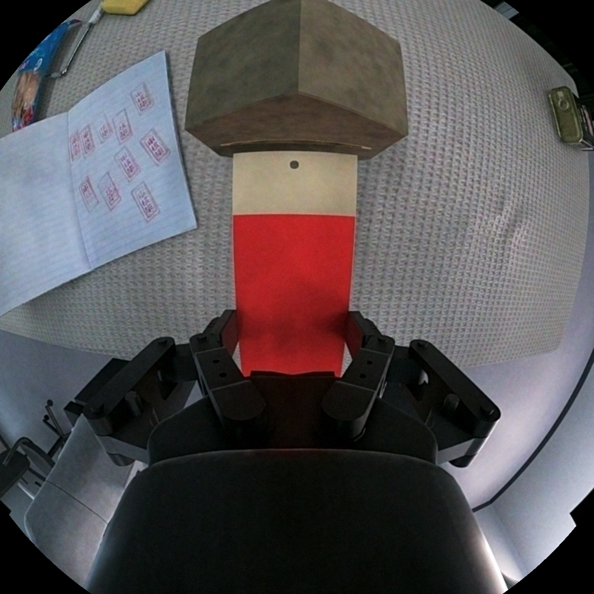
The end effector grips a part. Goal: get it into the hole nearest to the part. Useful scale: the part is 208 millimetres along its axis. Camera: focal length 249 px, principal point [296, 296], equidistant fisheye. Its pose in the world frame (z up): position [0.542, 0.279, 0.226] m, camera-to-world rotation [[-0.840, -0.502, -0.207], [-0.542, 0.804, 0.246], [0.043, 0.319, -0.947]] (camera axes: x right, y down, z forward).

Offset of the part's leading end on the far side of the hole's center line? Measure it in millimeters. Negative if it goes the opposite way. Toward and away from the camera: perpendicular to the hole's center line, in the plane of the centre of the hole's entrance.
1.6

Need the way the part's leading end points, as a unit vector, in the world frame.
[0.52, -0.85, 0.00]

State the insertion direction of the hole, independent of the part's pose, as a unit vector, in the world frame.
[0.52, -0.85, 0.00]

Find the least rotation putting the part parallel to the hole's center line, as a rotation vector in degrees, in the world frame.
[0, 0, 0]

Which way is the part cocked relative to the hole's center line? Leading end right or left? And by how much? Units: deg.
0 deg
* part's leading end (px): [295, 150]
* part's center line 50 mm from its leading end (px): [293, 238]
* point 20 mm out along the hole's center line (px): [295, 175]
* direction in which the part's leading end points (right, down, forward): [0.02, -0.95, -0.32]

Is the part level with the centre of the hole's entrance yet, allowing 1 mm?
no
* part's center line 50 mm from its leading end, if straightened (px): [293, 238]
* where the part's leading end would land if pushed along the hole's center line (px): [295, 142]
